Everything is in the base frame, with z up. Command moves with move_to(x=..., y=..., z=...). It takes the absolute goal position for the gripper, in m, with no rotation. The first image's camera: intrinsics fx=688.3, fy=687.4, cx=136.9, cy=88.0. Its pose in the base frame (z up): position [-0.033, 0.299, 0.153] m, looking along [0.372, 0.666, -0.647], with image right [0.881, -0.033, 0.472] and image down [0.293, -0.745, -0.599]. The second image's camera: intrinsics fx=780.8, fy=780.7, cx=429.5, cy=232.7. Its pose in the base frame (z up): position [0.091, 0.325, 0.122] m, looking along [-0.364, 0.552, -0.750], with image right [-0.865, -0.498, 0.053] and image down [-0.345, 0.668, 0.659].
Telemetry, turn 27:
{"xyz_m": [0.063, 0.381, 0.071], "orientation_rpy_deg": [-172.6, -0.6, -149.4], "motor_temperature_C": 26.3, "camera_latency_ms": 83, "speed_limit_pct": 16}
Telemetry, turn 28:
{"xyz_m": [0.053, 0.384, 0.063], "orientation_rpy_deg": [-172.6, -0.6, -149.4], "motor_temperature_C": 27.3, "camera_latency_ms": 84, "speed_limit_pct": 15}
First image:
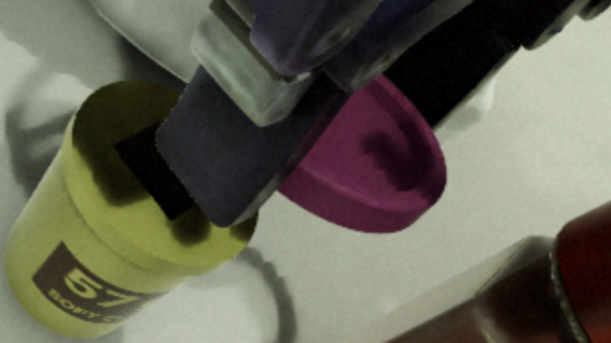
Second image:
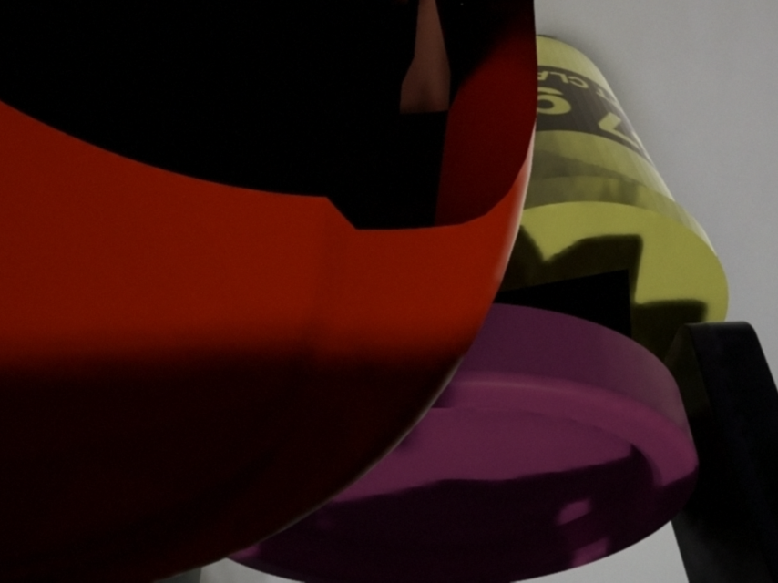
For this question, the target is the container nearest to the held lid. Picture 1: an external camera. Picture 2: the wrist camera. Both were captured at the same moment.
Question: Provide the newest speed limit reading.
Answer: 15%
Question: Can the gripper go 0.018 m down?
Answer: move_to(x=0.053, y=0.384, z=0.045)
